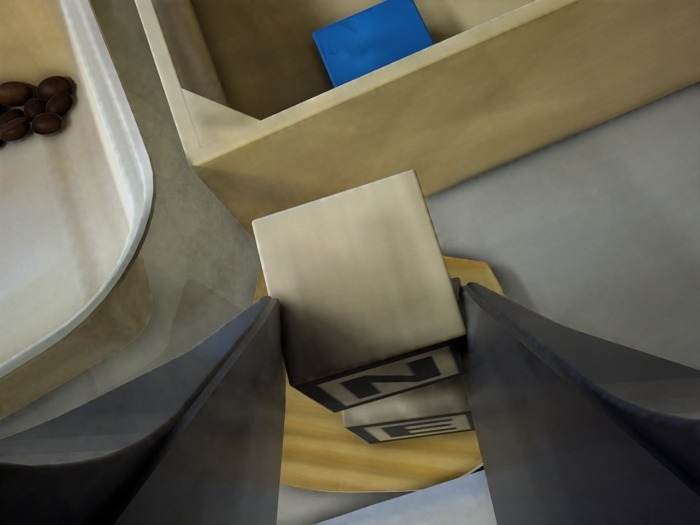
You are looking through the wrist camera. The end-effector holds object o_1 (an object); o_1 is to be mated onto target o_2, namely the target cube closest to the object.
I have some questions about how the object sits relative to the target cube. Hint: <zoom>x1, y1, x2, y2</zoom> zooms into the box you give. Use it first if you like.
<zoom>270, 210, 550, 490</zoom>
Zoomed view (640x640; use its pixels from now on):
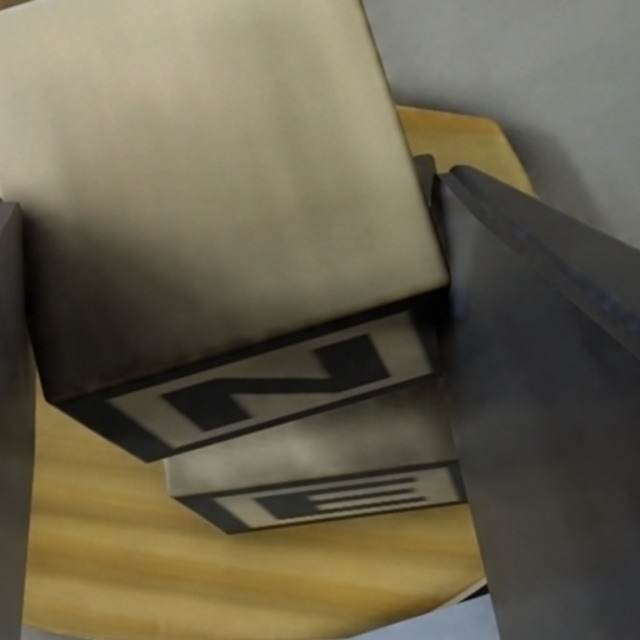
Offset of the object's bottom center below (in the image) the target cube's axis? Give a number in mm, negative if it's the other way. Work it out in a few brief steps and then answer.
Bottom at (261, 253), target cube at (301, 322)
Gap along the axis ≈ 15.6 mm
Pushed straight on, it lands at (287, 294)
Its miss has a component of 28.6 px up in the image
Scale that way ≈ 10.51 px/mm
Offset = 28.6 / 10.51 = 2.7 mm
So: -2.7
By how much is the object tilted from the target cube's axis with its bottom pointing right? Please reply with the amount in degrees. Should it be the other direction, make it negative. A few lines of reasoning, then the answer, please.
Bottom at (261, 253)
30 mm back along its center line: (198, 147)
If it were straight, that would be at (195, 148)
The difference has a component of 2.6 px right
At about 13.99 px/mm, that's 2.6 / 13.99 = 0.2 mm
Its upper end leans asin(0.2 / 30) = 0° that way
So: 0
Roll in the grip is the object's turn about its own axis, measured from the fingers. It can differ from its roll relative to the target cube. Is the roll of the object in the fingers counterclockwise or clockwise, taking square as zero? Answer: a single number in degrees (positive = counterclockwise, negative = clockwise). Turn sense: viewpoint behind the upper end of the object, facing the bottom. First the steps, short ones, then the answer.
Across its bottom, its midline runs from (101, 302) to (424, 203)
Square in the fingers, that would run from (97, 270) to (430, 235)
So it's rolled about 11° counterclockwise
So: 11
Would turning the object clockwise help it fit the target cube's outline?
Yes.
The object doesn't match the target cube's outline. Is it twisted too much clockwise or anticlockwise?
anticlockwise
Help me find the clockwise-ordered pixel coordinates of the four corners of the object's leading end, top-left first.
(63, 147), (374, 49), (477, 368), (142, 467)
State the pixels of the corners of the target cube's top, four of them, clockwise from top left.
(133, 198), (434, 149), (484, 456), (164, 500)
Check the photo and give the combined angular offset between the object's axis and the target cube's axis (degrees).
0°
